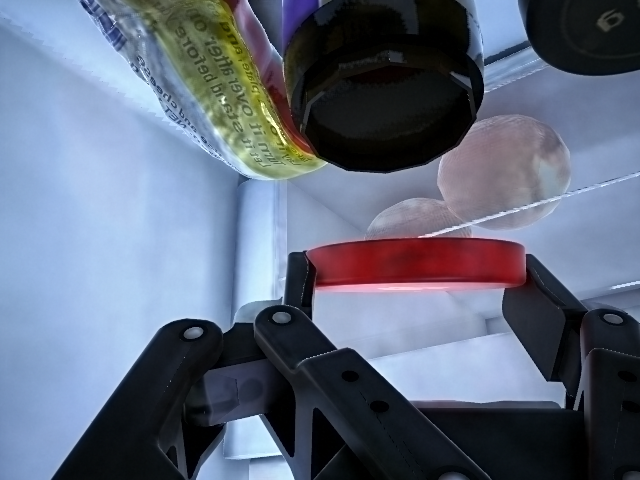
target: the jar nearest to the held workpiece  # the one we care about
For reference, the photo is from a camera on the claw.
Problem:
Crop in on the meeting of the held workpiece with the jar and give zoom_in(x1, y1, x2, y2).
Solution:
zoom_in(230, 20, 590, 380)
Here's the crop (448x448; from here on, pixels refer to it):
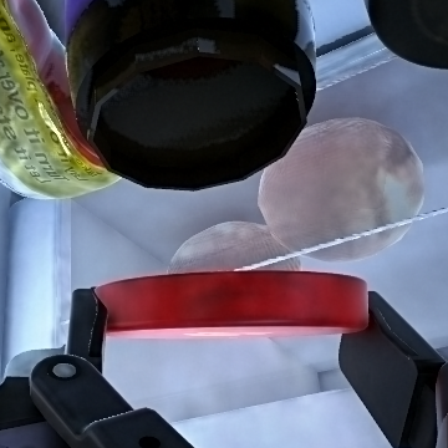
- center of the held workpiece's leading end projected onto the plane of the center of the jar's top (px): (208, 141)
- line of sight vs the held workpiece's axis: 84°
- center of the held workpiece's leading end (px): (225, 288)
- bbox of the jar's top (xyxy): [89, 53, 305, 190]
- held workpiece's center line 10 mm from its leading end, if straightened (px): (230, 326)

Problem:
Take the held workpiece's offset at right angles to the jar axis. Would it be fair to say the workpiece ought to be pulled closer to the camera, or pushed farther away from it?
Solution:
pulled
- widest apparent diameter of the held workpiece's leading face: 273 px
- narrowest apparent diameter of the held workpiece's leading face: 30 px
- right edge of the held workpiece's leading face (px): (364, 284)
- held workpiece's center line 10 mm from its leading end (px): (227, 329)

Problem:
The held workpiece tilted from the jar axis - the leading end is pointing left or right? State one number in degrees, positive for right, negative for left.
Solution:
4

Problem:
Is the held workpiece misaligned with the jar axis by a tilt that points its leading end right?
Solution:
yes

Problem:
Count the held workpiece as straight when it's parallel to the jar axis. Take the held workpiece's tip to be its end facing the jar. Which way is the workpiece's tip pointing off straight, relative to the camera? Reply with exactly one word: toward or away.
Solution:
toward
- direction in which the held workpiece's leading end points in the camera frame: [-0.01, -0.99, 0.13]
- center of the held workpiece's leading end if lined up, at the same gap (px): (212, 280)
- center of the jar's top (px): (196, 131)
